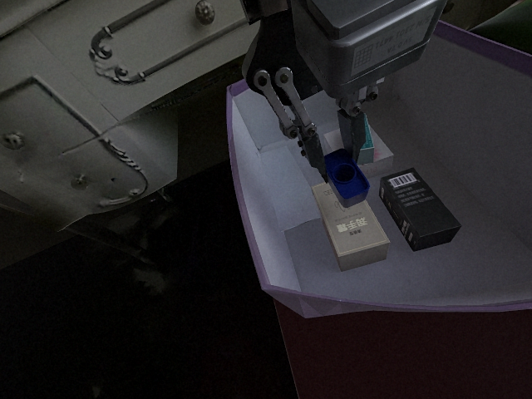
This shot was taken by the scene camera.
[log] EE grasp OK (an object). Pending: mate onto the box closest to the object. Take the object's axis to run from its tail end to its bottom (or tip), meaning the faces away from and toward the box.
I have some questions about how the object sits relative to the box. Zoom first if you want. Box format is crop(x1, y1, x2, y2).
crop(260, 130, 440, 310)
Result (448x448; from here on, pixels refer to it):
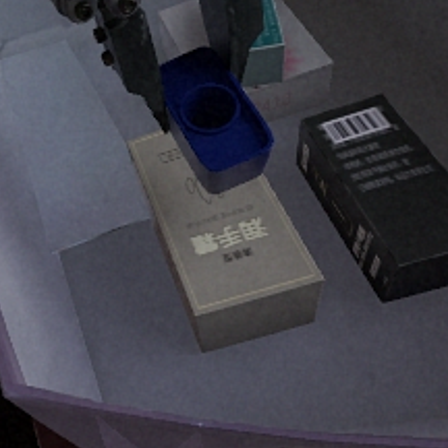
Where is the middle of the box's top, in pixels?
(211,199)
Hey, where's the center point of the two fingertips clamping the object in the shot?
(197,117)
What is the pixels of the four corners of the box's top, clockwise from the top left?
(126,140), (226,106), (324,278), (193,314)
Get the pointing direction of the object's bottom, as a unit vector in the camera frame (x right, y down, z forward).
[0.28, 0.41, 0.87]
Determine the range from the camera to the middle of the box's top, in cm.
25.7 cm
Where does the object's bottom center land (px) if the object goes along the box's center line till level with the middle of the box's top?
(213,191)
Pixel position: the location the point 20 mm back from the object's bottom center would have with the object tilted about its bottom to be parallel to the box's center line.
(204,103)
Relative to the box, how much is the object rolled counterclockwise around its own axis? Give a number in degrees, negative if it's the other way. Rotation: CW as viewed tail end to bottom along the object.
7
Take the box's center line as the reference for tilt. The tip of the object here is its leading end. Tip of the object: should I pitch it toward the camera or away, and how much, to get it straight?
Toward, 11°
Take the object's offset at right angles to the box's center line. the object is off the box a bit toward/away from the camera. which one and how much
away, 4 mm
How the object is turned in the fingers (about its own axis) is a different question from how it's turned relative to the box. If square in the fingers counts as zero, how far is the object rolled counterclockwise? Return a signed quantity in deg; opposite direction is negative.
0
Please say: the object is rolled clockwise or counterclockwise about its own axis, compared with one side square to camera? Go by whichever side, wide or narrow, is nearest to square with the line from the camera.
counterclockwise
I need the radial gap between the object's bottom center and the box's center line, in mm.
4 mm
